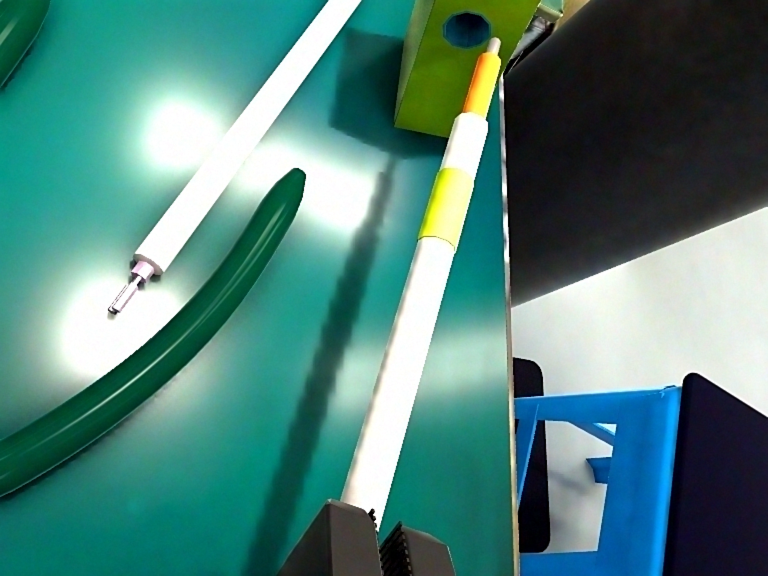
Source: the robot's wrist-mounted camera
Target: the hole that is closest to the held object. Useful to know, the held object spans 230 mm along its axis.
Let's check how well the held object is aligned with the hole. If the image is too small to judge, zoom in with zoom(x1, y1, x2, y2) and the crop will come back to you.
zoom(440, 0, 600, 160)
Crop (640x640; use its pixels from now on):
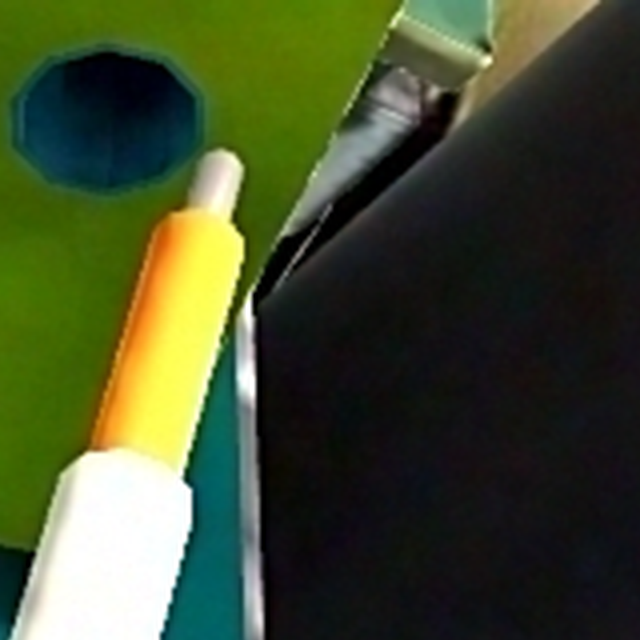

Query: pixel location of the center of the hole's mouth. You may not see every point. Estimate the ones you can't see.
[107, 122]

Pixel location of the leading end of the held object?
[221, 164]

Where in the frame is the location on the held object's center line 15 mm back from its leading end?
[166, 355]

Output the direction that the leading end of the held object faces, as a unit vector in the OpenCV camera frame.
[0.28, -0.88, 0.39]

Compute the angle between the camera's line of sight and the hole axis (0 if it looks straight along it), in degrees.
46

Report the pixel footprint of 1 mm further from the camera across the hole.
12.5

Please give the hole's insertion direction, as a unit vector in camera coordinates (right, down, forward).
[0.11, -0.92, 0.37]

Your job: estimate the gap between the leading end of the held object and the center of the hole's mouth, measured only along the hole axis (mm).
2.7

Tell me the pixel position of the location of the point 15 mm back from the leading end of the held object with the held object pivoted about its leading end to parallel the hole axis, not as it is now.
[208, 369]

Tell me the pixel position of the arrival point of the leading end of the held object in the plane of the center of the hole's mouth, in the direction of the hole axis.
[223, 128]

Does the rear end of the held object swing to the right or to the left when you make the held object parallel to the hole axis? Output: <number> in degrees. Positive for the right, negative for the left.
9

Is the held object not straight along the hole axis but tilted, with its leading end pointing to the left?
No

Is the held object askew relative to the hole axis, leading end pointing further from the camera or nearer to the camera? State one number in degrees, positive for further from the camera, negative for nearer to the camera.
3

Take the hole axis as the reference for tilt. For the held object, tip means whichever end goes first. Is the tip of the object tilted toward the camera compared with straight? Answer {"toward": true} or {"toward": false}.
{"toward": false}

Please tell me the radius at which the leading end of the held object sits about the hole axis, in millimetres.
6.9
